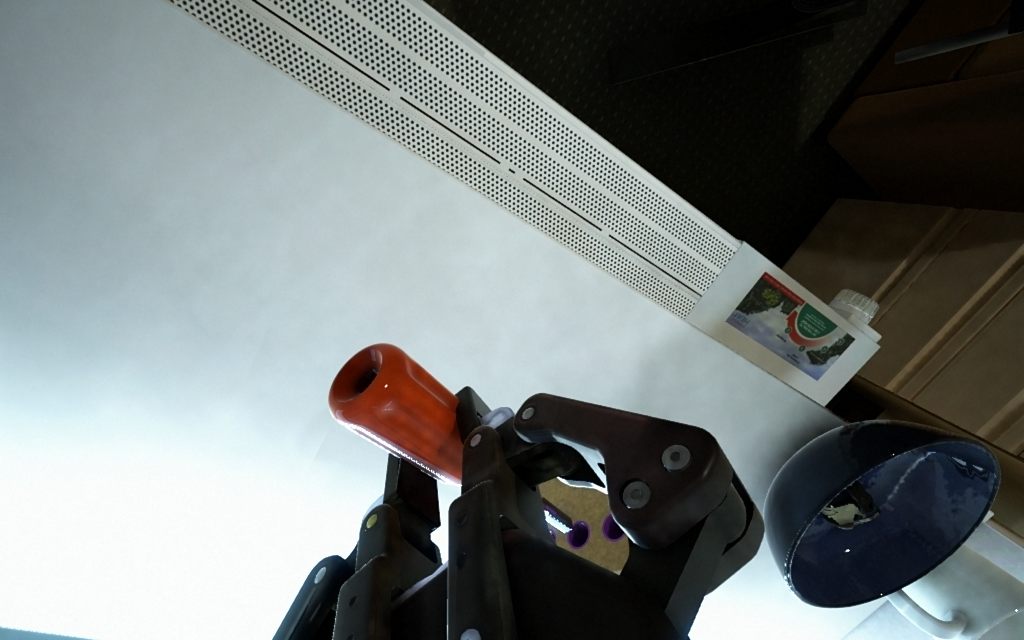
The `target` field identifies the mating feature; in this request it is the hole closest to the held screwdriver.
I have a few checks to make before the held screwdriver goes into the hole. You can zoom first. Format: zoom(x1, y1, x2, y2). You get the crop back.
zoom(520, 490, 620, 590)
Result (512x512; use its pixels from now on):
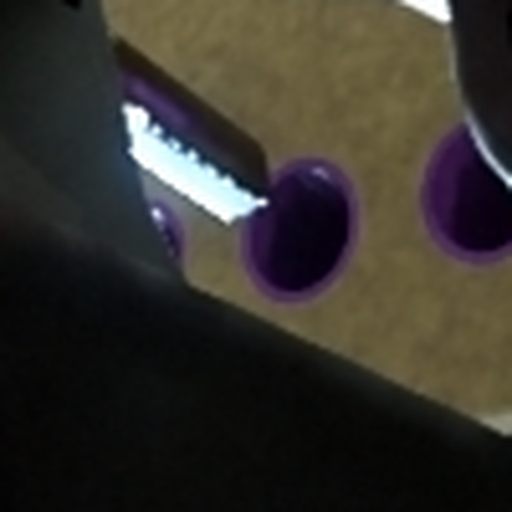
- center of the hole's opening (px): (299, 228)
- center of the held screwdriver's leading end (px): (267, 198)
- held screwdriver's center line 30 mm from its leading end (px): (171, 129)
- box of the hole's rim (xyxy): [250, 168, 350, 291]
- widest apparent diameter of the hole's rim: 126 px
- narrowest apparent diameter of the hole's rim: 95 px
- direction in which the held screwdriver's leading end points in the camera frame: [0.47, 0.61, 0.63]
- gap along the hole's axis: 6.5 mm
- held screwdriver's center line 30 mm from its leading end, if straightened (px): (127, 80)
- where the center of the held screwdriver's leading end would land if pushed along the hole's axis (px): (296, 222)
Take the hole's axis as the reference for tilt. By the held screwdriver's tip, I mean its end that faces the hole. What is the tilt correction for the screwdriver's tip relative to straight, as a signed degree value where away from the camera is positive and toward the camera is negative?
-17°
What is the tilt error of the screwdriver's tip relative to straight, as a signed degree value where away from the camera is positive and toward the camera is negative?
+17°
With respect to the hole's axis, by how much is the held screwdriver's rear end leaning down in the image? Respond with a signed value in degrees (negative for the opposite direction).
2
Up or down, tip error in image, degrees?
Up 2°
